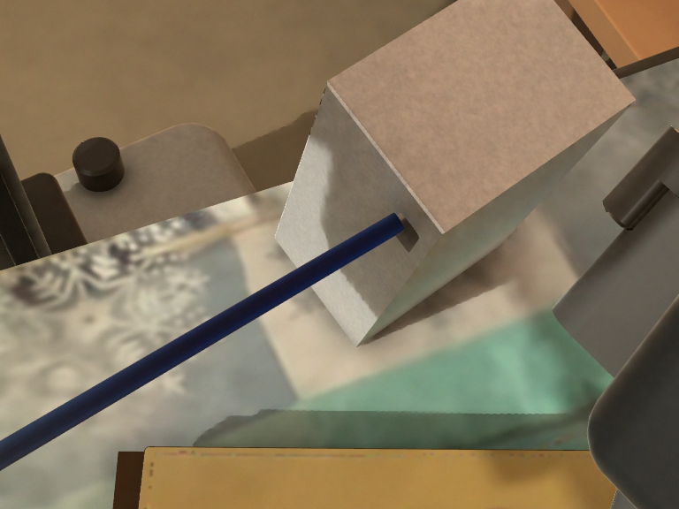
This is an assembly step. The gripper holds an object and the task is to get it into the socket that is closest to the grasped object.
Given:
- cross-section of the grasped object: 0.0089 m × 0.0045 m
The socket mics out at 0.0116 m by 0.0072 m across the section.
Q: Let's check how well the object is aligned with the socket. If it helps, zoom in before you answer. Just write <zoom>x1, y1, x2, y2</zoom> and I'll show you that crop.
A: <zoom>260, 120, 450, 310</zoom>
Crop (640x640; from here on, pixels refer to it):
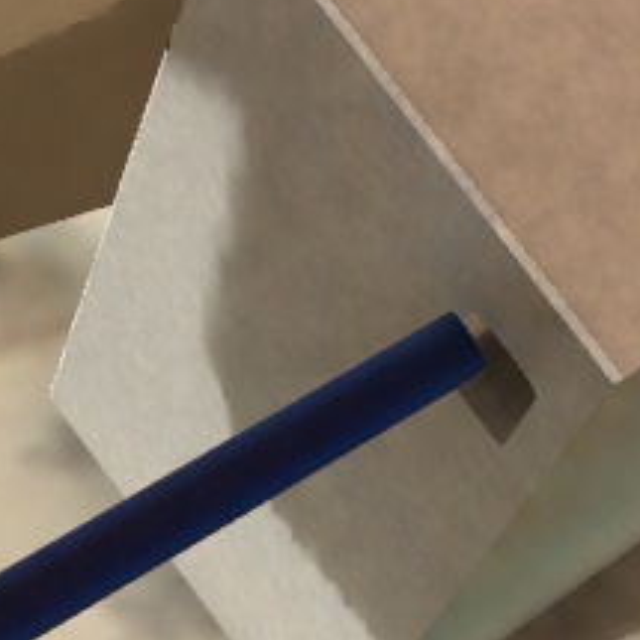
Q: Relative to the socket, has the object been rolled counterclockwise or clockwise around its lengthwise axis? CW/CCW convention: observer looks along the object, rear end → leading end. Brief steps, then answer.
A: Across its leading end, its midline runs from (423, 325) to (459, 386)
Matched to the socket, that would run from (420, 328) to (462, 384)
So it's rolled about 11° clockwise
So: Clockwise
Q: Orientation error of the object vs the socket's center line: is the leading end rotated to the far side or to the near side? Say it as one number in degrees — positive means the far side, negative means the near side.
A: 12
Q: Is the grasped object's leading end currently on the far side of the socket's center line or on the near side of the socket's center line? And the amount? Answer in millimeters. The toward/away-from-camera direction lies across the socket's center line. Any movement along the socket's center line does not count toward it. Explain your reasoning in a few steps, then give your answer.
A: Leading end at (441, 356), socket at (487, 378)
Gap along the axis ≈ 3.1 mm
Pushed straight in, it lands at (478, 330)
Its miss has a component of 19.7 px to the near side
Scale that way ≈ 5.64 px/mm
Offset = 19.7 / 5.64 = 3.5 mm
So: Near side, 3.5 mm
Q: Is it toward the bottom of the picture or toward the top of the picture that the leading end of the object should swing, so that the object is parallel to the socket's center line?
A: Up
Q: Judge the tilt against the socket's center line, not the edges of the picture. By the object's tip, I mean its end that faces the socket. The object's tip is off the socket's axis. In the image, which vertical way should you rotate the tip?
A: Up
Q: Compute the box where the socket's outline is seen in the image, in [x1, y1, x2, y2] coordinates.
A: [436, 305, 540, 448]
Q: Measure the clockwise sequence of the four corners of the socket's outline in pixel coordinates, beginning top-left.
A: (472, 305), (540, 393), (501, 448), (436, 364)
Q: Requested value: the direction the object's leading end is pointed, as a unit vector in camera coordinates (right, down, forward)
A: [0.75, -0.44, 0.50]
